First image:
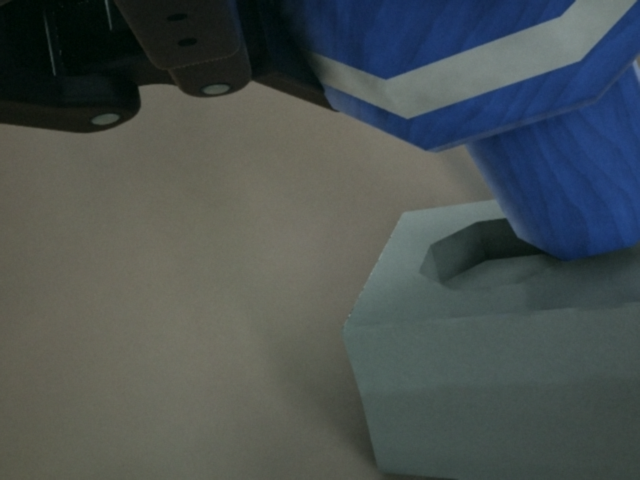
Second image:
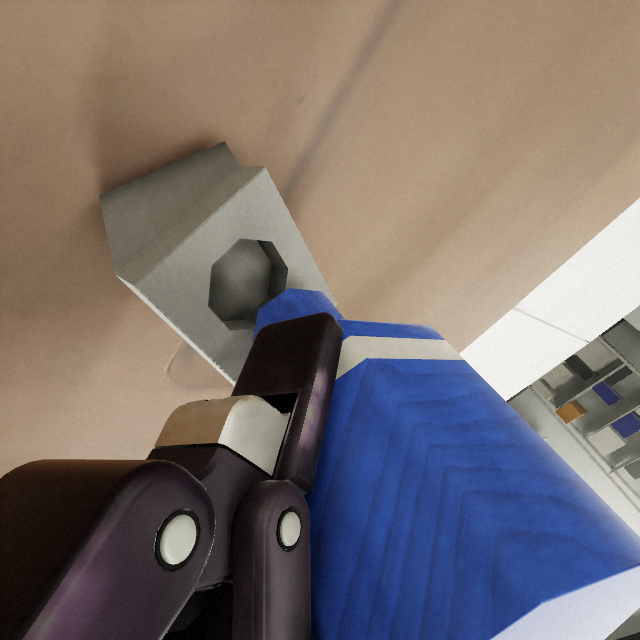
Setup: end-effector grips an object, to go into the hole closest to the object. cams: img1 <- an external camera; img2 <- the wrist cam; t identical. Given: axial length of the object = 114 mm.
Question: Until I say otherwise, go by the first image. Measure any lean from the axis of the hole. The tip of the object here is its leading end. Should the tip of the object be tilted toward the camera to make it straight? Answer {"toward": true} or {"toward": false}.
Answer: {"toward": true}

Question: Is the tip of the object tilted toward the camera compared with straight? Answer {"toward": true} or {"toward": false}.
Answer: {"toward": false}

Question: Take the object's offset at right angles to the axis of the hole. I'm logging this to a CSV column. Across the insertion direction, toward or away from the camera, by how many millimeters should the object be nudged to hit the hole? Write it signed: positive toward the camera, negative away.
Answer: -2.2

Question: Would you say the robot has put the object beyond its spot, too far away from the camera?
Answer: No

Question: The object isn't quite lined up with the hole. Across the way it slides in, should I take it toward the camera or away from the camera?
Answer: away

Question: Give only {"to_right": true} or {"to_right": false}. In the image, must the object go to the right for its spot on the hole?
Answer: {"to_right": false}

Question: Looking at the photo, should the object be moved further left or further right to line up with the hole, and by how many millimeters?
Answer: Further left, 22.9 mm

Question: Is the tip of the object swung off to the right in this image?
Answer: Yes.
